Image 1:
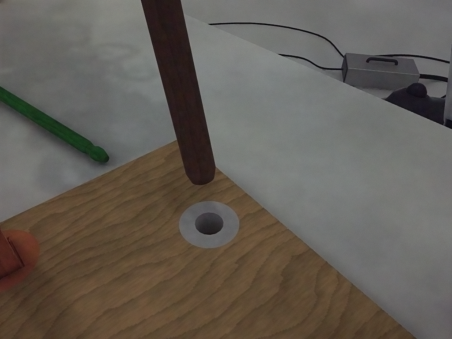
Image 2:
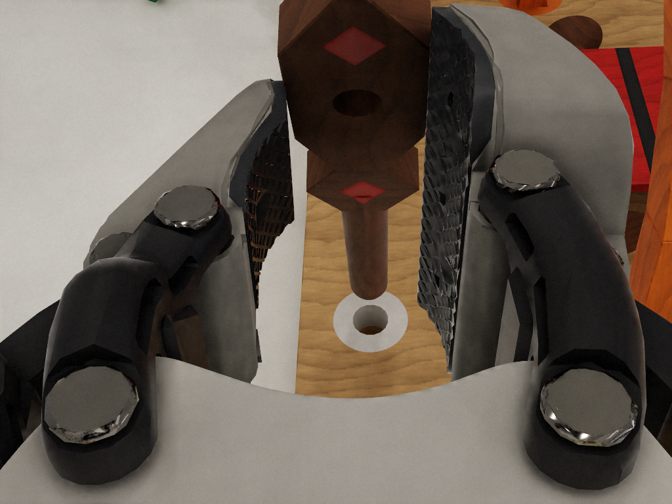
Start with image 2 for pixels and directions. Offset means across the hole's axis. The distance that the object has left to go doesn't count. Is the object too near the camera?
Yes
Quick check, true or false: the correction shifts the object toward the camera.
False
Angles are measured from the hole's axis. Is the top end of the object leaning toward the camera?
Yes
